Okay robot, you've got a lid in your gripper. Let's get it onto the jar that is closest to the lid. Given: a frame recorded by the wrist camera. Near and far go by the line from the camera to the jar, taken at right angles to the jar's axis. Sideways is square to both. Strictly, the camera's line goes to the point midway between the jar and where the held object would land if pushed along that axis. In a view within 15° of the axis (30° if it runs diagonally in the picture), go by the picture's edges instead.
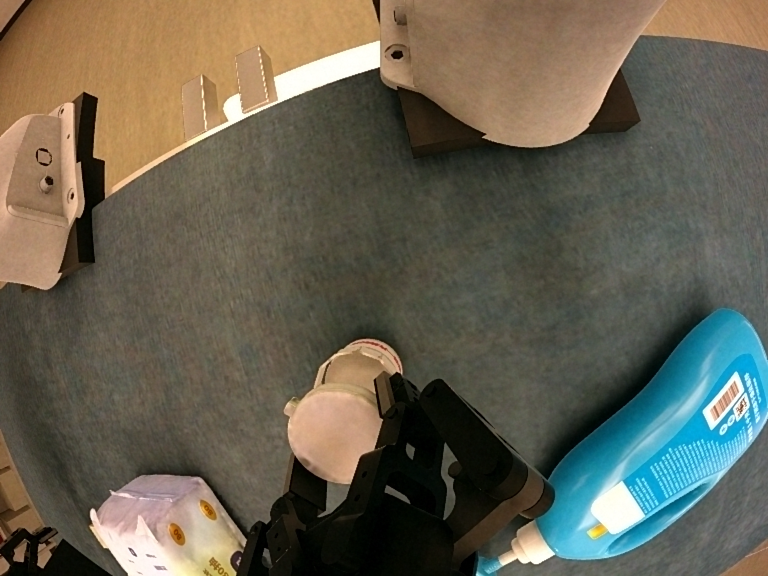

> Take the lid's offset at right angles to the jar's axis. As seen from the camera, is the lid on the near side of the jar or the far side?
far
